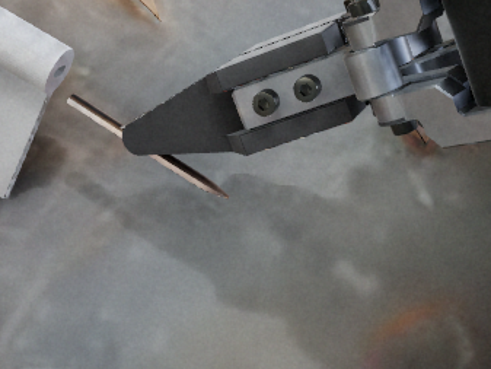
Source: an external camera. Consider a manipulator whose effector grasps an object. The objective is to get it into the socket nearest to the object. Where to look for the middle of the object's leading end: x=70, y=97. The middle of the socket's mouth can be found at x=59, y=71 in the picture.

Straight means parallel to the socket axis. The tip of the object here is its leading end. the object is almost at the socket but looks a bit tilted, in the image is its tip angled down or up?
its tip is angled up.

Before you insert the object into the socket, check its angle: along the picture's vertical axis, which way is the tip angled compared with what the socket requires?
Up
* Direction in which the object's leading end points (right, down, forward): [-0.84, -0.53, 0.15]
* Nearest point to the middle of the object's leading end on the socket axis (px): x=74, y=80
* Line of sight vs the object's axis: 74°
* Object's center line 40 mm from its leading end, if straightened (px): x=210, y=180
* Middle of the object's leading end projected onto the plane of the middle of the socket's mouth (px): x=55, y=88

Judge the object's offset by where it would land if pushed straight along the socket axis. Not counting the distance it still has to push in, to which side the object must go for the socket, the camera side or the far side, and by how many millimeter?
To the camera side, 5 mm.

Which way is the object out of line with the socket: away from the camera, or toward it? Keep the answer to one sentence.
It is out of line away from the camera.
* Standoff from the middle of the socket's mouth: 4 mm
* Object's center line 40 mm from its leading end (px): x=207, y=185

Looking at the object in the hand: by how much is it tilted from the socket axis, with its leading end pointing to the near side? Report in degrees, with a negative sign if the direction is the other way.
0

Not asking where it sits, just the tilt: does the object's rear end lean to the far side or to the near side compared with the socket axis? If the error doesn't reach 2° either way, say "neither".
neither
